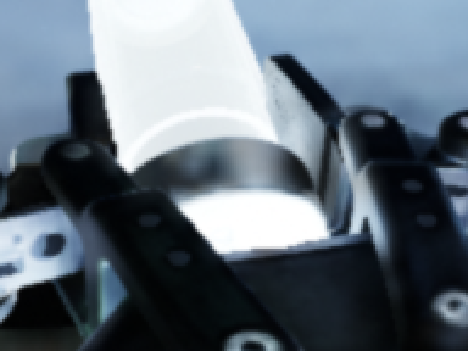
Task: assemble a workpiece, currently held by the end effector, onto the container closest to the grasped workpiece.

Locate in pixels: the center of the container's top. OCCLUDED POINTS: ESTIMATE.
[201, 172]
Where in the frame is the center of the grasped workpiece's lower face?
[208, 208]
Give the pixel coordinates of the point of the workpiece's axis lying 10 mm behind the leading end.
[217, 247]
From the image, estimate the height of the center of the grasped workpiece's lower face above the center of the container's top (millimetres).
16.9
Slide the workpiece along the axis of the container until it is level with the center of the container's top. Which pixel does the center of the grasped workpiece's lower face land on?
[195, 153]
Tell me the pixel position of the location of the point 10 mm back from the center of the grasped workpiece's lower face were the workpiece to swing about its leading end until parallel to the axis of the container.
[216, 244]
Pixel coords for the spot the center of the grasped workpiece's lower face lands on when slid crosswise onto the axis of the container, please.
[213, 227]
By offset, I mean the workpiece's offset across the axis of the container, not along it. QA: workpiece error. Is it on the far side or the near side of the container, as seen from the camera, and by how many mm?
Near side, 6.5 mm
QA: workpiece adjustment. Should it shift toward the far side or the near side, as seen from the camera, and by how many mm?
Far side, 6.5 mm
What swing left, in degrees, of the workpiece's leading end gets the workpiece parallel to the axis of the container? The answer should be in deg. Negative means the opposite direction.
-1
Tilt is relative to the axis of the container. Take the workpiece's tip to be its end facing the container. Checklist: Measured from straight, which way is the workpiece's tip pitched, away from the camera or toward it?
The tip is pitched 6° toward the camera.
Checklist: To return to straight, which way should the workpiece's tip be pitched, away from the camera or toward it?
The tip should be pitched 6° away from the camera.
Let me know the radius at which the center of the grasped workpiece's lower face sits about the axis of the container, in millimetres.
6.5
